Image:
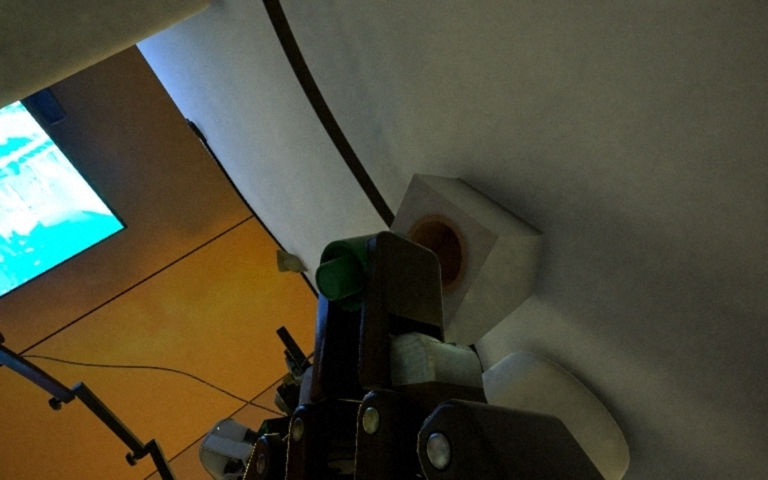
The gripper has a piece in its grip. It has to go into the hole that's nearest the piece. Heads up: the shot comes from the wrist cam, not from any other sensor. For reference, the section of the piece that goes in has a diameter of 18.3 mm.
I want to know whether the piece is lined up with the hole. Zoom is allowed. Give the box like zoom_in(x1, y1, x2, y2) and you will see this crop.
zoom_in(270, 90, 550, 370)
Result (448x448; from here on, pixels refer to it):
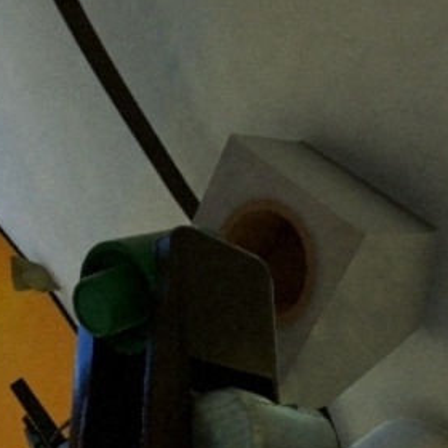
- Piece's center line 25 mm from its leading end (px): (103, 304)
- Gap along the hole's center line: 22 mm
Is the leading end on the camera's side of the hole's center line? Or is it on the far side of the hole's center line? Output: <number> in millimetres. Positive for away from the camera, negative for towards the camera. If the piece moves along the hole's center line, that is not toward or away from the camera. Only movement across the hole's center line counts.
-5
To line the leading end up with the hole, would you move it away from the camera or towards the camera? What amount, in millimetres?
Away, 5 mm
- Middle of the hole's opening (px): (261, 264)
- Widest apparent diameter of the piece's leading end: 86 px
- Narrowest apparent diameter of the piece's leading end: 63 px
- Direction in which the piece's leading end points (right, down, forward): [0.66, -0.21, 0.72]
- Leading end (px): (204, 265)
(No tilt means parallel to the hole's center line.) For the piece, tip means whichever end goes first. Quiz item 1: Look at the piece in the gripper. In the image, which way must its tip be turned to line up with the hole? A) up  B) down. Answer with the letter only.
B
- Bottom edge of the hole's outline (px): (265, 319)
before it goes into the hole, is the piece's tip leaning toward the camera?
no
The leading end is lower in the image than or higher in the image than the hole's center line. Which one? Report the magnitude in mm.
0 mm
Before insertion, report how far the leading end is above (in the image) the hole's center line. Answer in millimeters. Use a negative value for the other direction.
0
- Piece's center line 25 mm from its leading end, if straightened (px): (93, 272)
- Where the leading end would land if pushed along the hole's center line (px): (278, 261)
